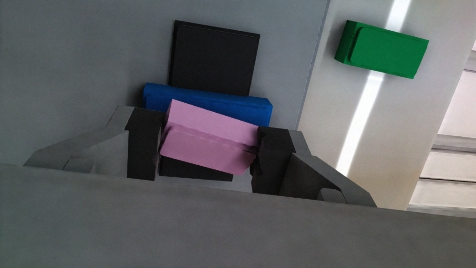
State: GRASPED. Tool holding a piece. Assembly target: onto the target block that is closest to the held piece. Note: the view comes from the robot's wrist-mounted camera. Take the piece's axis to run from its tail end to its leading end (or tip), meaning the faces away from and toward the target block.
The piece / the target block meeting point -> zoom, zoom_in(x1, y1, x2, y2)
zoom_in(130, 0, 350, 220)
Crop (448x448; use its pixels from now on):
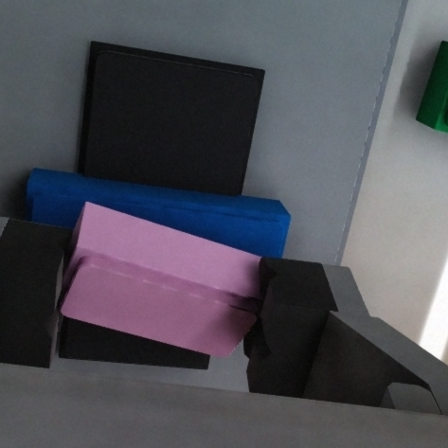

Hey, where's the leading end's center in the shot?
(163, 261)

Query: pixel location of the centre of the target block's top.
(158, 244)

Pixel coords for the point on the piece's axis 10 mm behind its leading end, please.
(159, 307)

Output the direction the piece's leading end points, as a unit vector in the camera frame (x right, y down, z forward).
[0.01, -0.75, 0.67]

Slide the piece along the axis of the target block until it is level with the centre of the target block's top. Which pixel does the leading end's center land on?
(160, 242)

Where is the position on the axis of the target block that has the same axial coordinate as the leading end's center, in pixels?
(162, 263)

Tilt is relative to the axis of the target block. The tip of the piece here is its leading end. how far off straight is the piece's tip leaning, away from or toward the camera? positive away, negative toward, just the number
-24°

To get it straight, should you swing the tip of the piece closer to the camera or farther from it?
farther

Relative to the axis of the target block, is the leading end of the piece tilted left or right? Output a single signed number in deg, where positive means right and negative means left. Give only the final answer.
11

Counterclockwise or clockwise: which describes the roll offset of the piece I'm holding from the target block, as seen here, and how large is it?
Clockwise, 12°.

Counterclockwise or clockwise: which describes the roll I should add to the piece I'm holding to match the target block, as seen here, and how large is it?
Counterclockwise, 12°.

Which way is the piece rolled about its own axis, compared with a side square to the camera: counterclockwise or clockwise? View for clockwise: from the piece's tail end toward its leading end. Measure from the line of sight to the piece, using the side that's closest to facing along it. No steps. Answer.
Clockwise

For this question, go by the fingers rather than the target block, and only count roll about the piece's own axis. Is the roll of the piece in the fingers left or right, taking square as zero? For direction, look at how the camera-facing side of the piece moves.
Right

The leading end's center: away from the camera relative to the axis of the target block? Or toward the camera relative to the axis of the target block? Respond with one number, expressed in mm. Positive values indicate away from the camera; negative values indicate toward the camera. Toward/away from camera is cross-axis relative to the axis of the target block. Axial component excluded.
0

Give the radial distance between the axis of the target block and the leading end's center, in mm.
0 mm
